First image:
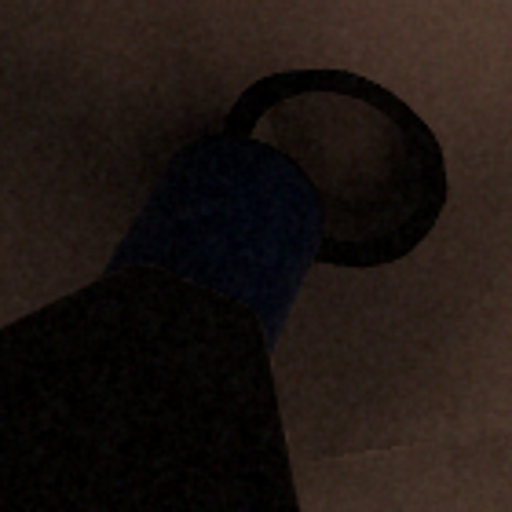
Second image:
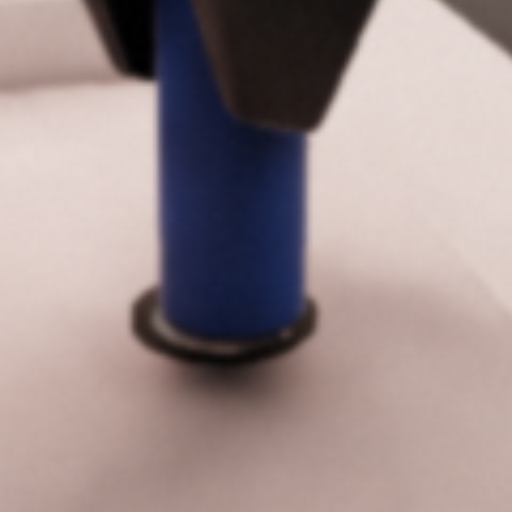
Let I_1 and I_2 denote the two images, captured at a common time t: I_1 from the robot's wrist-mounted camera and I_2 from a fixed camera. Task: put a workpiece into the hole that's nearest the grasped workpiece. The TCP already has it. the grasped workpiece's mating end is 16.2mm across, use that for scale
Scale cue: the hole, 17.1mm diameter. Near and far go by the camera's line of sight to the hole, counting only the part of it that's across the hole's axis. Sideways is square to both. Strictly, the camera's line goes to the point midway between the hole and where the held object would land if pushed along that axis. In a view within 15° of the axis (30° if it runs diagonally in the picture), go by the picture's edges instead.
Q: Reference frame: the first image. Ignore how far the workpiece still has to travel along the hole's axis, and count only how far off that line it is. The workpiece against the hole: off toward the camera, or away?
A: away
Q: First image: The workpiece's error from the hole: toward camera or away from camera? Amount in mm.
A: Away from camera, 4.9 mm.
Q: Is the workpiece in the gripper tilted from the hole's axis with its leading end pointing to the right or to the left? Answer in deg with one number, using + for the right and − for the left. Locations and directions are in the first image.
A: -1
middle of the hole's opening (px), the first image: (333, 171)
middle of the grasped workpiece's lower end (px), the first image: (242, 206)
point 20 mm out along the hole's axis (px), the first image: (273, 295)
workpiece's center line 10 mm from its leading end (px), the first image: (210, 266)
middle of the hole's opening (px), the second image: (224, 314)
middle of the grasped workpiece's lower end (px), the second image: (232, 310)
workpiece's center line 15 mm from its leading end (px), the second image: (232, 186)
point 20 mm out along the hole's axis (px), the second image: (225, 156)
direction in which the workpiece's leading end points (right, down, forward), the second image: [0.00, 0.96, 0.29]
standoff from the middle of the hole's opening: 4.9 mm
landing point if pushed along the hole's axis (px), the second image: (232, 349)
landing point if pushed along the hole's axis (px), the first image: (257, 178)
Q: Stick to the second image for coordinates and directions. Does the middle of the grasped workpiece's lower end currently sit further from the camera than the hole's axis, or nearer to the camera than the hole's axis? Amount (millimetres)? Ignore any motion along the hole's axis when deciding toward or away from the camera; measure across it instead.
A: 7.7 mm nearer
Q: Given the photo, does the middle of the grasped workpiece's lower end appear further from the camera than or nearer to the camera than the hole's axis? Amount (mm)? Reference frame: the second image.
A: 7.7 mm nearer
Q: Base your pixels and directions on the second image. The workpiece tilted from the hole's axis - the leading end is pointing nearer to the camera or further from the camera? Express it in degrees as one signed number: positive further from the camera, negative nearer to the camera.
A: -1
